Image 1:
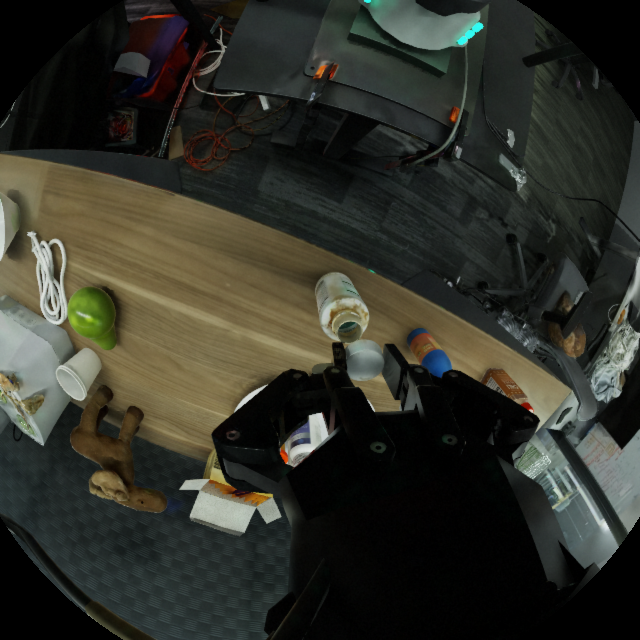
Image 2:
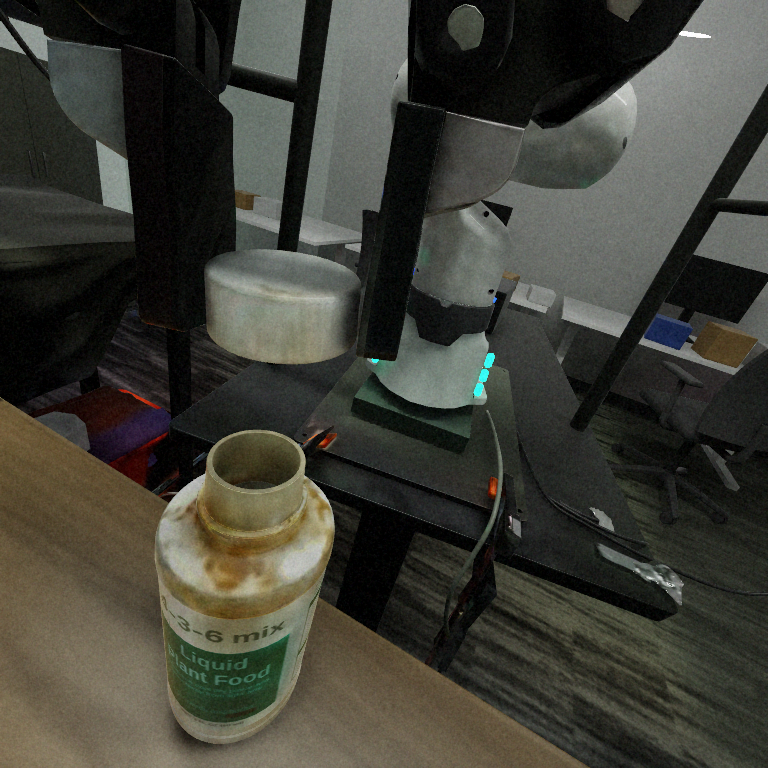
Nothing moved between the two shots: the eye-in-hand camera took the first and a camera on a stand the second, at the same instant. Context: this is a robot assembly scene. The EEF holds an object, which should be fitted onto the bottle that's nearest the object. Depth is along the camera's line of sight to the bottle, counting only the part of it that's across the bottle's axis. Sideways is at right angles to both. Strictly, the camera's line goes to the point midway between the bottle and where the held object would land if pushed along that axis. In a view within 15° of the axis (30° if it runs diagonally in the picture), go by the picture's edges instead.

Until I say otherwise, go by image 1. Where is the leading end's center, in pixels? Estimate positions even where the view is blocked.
(362, 355)
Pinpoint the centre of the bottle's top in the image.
(349, 332)
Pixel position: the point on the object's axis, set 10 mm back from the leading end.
(364, 365)
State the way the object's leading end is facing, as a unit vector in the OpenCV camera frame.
[-0.02, -0.51, 0.86]
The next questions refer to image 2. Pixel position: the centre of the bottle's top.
(258, 457)
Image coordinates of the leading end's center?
(285, 329)
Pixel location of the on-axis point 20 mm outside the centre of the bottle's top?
(264, 382)
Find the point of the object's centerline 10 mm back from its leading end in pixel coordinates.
(287, 277)
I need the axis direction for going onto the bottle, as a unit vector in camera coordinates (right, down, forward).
[-0.22, 0.85, 0.47]
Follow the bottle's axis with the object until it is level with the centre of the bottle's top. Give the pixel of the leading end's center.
(271, 458)
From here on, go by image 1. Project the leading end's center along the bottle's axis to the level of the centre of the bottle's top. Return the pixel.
(353, 331)
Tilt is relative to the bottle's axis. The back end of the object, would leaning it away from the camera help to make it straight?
No
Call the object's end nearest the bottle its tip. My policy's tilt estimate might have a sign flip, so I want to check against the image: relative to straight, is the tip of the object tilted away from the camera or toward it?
The tip is tilted toward the camera.
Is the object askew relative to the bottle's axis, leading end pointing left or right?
right
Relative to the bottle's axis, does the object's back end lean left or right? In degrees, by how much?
left, 4 degrees
